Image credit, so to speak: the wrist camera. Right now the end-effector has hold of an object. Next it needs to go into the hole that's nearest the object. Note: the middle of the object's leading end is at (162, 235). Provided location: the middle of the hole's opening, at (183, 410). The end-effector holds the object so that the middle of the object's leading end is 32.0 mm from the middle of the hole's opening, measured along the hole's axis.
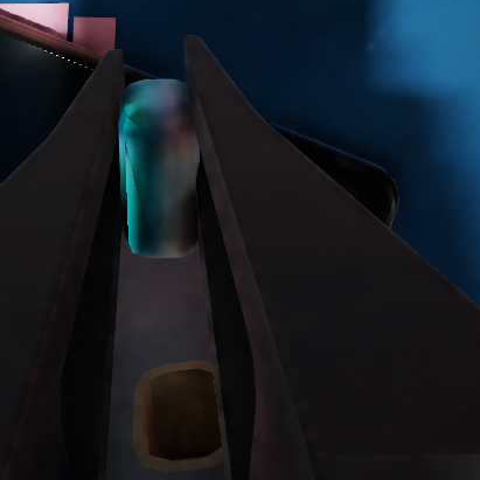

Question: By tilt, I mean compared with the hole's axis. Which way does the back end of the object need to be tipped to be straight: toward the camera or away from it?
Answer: The back end needs to be tipped away from the camera.
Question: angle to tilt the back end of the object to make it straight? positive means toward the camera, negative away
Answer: -7°
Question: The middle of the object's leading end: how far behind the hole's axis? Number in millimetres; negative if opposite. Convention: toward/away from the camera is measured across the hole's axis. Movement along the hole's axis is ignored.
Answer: -0.1
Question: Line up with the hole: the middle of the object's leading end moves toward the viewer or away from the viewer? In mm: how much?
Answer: away, 0.1 mm
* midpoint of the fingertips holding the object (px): (153, 65)
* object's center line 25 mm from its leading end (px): (158, 108)
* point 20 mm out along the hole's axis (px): (169, 300)
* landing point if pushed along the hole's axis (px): (184, 411)
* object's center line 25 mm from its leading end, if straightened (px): (145, 101)
